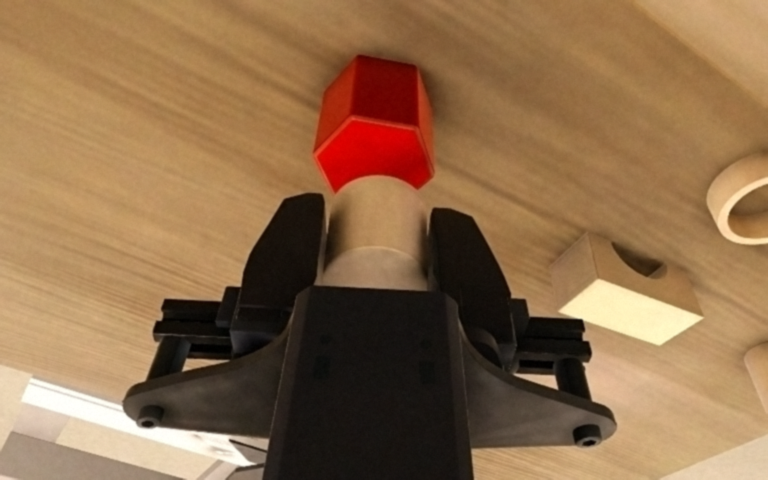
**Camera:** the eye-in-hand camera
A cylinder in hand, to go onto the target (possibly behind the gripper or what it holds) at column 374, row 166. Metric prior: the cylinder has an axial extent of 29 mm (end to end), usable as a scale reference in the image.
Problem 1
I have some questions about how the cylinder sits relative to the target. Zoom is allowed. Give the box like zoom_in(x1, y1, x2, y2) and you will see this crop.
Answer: zoom_in(230, 0, 550, 320)
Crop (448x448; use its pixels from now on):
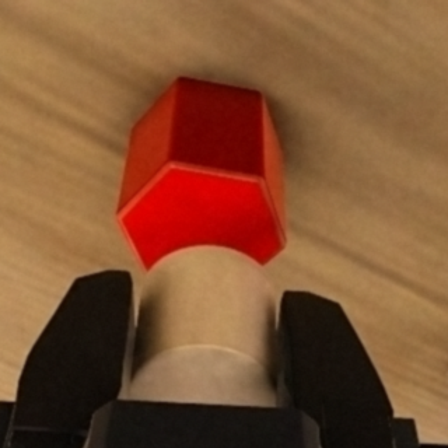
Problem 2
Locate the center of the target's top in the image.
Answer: (202, 233)
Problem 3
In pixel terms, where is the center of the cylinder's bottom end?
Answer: (208, 295)
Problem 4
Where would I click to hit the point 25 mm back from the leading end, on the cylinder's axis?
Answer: (203, 382)
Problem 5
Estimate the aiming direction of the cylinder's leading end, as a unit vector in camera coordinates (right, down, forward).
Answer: [0.03, -0.71, 0.70]
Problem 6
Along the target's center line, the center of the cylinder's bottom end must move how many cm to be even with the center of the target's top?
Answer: 2.68 cm
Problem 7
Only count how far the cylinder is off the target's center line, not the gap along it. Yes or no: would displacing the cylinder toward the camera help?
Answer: No
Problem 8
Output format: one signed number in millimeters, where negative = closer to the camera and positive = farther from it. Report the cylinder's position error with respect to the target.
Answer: -5.1
